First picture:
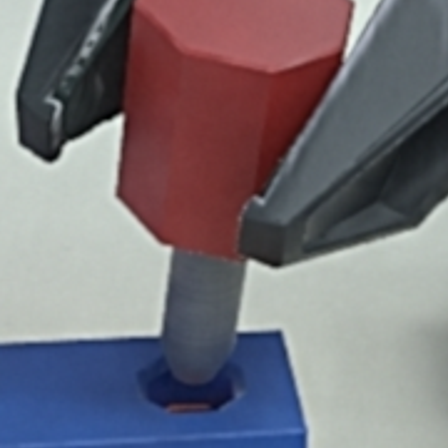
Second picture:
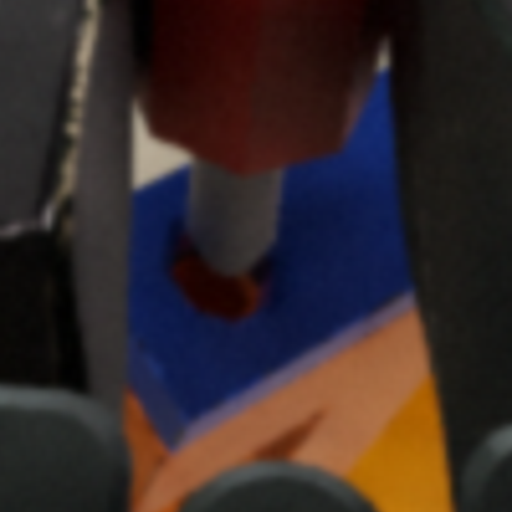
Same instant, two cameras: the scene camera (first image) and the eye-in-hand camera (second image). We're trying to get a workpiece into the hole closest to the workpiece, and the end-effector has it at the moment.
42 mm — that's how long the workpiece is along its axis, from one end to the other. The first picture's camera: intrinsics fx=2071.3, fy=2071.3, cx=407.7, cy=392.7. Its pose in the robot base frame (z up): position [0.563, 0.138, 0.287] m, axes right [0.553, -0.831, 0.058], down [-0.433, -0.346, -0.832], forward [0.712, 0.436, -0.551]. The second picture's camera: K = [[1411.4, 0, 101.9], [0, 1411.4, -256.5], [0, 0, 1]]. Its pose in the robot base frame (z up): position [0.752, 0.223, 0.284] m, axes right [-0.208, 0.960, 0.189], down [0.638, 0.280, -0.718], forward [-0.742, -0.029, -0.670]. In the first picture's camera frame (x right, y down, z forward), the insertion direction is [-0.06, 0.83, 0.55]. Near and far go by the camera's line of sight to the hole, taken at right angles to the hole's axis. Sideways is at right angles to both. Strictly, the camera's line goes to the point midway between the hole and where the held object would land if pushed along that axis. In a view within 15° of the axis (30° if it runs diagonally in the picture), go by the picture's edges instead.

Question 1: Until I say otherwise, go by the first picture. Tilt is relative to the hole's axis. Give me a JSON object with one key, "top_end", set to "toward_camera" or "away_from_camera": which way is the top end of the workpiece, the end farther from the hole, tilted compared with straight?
{"top_end": "toward_camera"}
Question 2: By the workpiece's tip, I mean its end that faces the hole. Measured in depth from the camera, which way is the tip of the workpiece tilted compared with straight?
Away from the camera
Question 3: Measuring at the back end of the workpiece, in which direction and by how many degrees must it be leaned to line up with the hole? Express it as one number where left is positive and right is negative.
+5.9°
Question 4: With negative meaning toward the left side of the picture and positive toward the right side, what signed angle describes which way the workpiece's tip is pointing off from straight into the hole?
-5.9°
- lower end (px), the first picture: [192, 370]
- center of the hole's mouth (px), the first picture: [191, 382]
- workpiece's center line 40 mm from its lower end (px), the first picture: [244, 20]
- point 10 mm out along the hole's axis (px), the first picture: [191, 291]
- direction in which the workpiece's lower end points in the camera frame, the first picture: [-0.18, 0.70, 0.69]
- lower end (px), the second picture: [228, 255]
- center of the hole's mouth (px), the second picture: [225, 263]
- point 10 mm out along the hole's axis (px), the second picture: [258, 202]
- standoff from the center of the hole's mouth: 1 mm
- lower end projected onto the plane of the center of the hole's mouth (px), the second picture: [223, 263]
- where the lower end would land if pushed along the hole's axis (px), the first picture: [192, 382]
